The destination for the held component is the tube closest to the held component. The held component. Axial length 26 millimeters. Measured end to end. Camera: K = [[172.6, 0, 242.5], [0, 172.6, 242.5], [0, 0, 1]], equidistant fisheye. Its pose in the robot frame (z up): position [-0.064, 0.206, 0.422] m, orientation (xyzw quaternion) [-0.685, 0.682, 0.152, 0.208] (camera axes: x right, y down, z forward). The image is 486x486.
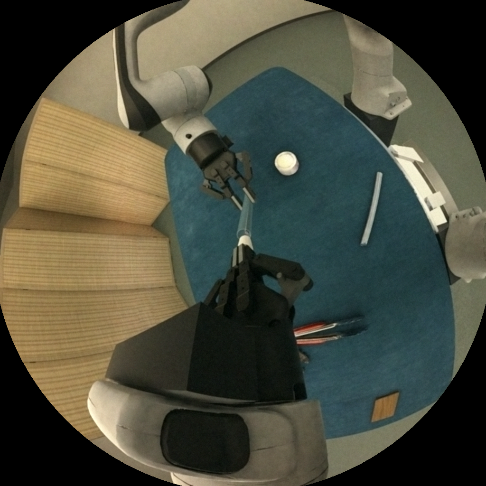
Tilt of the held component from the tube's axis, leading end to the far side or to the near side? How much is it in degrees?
Hard to tell from this view: probably between 4.0 degrees to the near side and 27.0 degrees to the far side. I'd look again from closer, or from another side.

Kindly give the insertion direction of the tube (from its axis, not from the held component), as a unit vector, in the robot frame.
[0.61, 0.34, -0.72]

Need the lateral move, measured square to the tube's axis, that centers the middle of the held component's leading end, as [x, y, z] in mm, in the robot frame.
[0.3, 2.4, 1.3]

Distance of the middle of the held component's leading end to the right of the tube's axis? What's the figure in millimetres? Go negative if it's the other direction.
3

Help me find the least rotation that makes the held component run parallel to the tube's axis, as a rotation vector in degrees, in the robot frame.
[-3, 1, -2]
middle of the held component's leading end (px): (245, 239)
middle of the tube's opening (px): (243, 235)
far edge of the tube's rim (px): (243, 240)
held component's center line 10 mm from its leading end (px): (245, 243)
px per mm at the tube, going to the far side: 0.6

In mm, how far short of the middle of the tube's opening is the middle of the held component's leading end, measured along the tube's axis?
Unclear from this far: probably 0 to 20 mm. A closer look would help.
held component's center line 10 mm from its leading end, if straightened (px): (244, 243)
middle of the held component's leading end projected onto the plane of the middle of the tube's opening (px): (245, 235)
